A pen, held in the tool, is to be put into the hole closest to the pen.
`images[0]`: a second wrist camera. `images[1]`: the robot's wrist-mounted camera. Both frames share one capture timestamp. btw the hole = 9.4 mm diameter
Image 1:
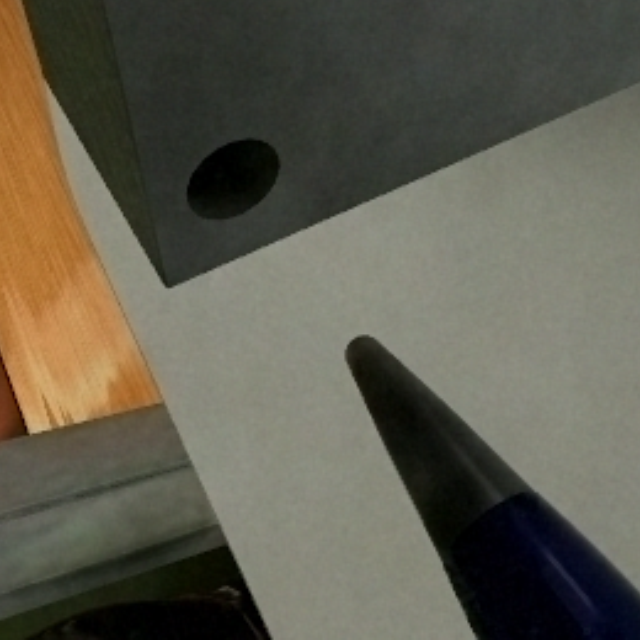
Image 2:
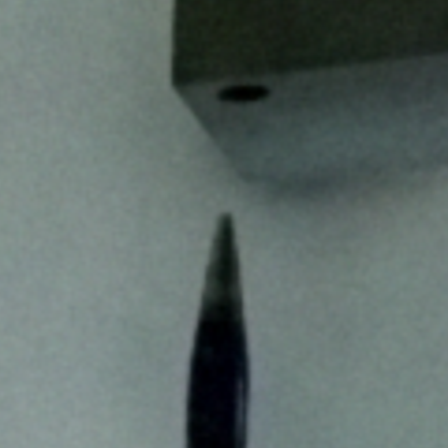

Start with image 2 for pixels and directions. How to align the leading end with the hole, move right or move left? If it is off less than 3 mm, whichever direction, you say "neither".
neither

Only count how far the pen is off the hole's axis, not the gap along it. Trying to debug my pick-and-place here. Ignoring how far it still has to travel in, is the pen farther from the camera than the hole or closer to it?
Farther

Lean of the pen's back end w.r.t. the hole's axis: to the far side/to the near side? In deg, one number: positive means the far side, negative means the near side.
1

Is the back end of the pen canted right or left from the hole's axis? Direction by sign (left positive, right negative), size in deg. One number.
0
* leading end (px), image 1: [357, 344]
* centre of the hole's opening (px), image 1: [234, 180]
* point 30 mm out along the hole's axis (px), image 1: [408, 427]
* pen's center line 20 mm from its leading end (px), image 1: [502, 545]
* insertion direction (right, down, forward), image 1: [-0.51, -0.59, 0.62]
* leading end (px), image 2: [225, 214]
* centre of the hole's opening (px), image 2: [242, 94]
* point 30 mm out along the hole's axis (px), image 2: [235, 269]
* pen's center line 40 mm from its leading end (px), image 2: [215, 434]
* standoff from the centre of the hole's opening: 20.0 mm
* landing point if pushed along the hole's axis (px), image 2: [229, 98]
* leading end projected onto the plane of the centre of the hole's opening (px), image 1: [249, 193]
